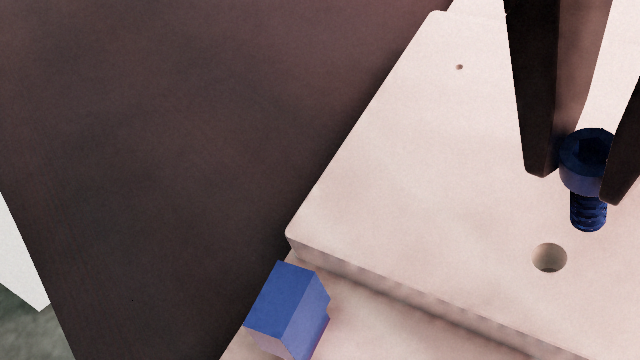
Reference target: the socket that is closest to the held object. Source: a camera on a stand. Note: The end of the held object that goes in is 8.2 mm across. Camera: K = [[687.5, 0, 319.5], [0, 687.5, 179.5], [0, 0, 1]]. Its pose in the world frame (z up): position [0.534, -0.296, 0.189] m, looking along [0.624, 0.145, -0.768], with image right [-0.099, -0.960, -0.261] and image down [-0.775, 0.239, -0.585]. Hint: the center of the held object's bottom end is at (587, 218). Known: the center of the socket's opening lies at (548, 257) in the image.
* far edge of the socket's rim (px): (549, 242)
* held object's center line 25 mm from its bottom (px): (591, 159)
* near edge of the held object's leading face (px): (587, 233)
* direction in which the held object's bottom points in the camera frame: [0.27, 0.54, 0.79]
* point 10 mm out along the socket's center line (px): (548, 237)
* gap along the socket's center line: 21 mm
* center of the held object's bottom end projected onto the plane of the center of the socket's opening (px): (584, 261)

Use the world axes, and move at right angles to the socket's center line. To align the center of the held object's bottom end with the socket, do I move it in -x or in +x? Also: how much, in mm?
+x, 3 mm

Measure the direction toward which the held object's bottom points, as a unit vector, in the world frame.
[0.05, -0.02, -1.00]

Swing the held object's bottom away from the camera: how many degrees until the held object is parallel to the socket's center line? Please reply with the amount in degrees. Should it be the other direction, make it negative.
-3.0

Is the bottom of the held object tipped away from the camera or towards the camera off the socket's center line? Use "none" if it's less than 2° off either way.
away

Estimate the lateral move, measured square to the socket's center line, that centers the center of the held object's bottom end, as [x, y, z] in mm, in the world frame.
[3.5, 8.3, 0.0]
